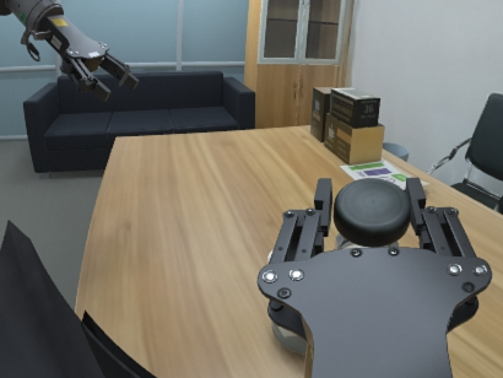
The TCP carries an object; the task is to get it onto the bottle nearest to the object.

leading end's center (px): [371, 217]
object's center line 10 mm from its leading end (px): [373, 205]
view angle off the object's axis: 41 deg
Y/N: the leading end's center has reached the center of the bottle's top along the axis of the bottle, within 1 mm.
no
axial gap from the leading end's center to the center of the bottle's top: 16 mm
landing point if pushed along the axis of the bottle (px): [368, 240]
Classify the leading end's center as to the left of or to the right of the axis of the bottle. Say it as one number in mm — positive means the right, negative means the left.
0
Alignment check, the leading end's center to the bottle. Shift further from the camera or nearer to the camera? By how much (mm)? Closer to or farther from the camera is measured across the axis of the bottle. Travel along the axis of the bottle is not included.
1 mm nearer
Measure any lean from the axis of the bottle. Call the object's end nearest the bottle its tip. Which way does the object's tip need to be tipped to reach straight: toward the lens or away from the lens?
Toward the lens, by 17°.
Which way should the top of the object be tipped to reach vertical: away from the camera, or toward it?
away
